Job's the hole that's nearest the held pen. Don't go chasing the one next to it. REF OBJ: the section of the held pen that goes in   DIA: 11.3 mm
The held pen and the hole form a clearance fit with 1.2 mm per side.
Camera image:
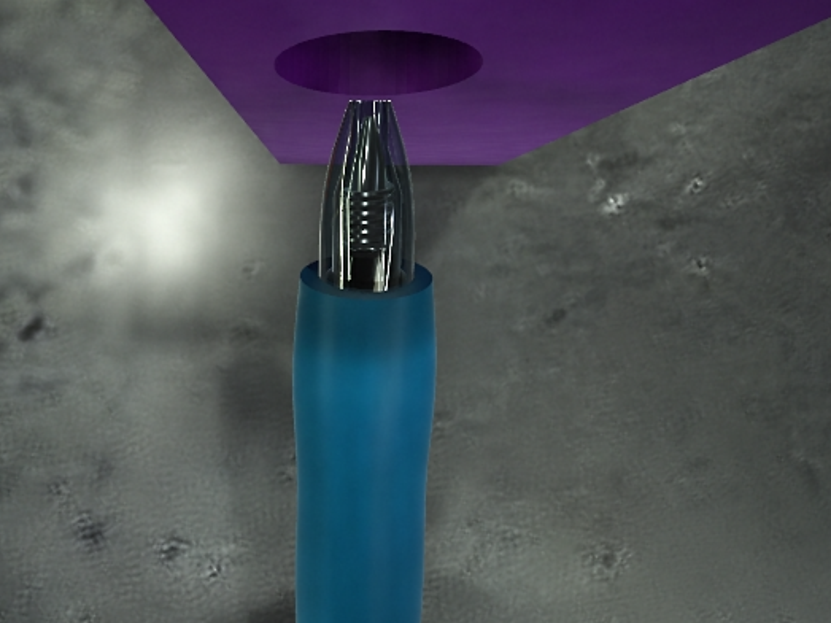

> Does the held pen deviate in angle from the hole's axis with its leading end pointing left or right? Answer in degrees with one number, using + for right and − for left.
0.7
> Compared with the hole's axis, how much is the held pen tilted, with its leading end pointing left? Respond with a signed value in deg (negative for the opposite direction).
-0.7
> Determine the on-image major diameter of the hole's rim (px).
209 px
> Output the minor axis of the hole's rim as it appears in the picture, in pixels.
65 px
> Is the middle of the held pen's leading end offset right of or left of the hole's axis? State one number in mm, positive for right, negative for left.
-0.4
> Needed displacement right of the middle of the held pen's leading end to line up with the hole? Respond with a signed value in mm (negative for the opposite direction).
0.4
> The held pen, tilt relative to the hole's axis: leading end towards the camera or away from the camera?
towards
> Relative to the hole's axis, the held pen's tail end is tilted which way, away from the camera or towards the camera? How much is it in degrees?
away, 15.7 degrees
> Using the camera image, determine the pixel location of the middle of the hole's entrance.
(376, 69)
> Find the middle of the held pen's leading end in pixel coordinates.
(369, 100)
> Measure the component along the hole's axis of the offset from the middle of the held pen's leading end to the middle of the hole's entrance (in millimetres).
2.1 mm
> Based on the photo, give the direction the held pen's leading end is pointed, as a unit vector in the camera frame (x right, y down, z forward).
[0.00, -0.96, -0.29]
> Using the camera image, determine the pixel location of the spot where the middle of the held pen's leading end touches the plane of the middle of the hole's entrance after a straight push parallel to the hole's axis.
(370, 69)
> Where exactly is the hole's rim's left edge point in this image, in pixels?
(275, 70)
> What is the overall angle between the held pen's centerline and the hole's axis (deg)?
15.7 degrees
